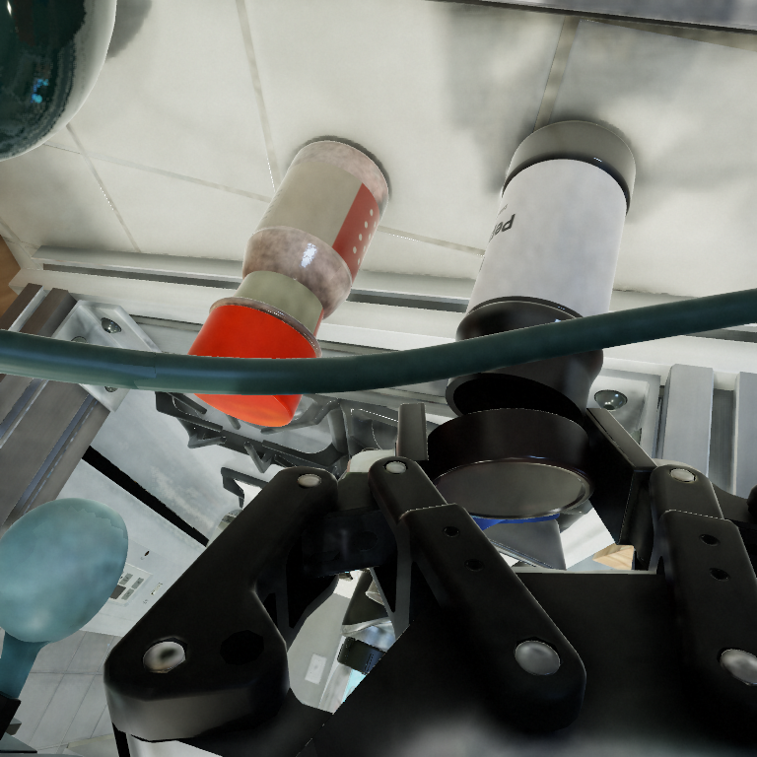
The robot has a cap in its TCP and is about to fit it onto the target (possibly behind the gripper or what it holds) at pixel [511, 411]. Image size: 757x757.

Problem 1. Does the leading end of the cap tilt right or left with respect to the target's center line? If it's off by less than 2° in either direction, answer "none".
Left
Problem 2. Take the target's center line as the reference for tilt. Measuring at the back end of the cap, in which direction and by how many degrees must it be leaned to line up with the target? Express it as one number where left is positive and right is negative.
+15°
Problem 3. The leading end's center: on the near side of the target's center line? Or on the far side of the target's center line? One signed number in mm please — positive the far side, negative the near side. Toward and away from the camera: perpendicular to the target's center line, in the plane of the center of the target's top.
-0.4
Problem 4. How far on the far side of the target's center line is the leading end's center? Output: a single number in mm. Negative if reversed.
-0.4
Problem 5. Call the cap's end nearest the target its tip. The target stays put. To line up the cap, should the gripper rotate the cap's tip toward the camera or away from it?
Rotate the tip 3° toward the camera.
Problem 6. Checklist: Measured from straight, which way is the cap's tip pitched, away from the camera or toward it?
The tip is pitched 3° away from the camera.
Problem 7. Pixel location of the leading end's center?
(504, 446)
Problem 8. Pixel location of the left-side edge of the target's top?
(444, 395)
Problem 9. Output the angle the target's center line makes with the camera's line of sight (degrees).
63°
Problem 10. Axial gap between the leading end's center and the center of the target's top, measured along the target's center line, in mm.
11.6 mm
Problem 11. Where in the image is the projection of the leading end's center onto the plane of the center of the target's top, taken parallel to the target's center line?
(512, 411)
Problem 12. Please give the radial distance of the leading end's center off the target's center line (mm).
0.5 mm
